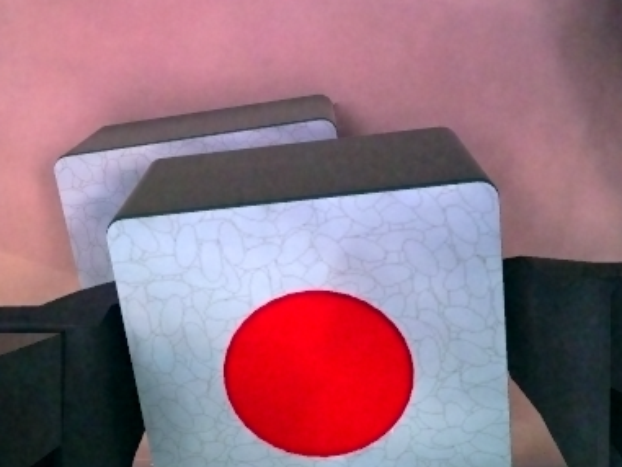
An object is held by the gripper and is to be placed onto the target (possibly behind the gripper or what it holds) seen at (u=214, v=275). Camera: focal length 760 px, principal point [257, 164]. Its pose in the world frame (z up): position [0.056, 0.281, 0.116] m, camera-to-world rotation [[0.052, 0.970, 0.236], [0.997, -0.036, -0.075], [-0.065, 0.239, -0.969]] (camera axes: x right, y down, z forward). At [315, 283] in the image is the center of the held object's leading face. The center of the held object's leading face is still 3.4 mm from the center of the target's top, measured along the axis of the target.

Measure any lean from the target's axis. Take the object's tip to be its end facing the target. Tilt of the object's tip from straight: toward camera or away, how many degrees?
Toward, 3°
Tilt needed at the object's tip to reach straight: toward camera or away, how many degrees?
Away, 3°
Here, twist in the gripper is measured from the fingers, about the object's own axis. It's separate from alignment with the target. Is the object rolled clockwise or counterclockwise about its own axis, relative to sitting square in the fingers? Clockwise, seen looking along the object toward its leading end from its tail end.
counterclockwise
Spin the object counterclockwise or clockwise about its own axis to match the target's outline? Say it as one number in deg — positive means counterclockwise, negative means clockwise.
+2
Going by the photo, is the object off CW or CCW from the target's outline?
It's off 2° CW.
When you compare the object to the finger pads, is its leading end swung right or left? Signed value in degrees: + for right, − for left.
0
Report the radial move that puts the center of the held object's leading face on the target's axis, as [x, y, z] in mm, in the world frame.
[0.1, -13.1, 0.0]
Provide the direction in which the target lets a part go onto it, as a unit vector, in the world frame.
[0.00, 0.00, -1.00]
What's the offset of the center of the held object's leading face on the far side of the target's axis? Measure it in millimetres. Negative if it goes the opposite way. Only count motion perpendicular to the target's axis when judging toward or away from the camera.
-3
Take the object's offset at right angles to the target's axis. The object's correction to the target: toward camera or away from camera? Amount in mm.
Away from camera, 3 mm.
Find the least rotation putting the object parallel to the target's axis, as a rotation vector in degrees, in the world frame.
[0, -3, 0]
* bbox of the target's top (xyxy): [47, 115, 374, 417]
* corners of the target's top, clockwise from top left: [47, 157], [337, 115], [374, 388], [106, 417]
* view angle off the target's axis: 23 deg
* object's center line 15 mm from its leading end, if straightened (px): [316, 338]
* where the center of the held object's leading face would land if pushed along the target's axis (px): [315, 272]
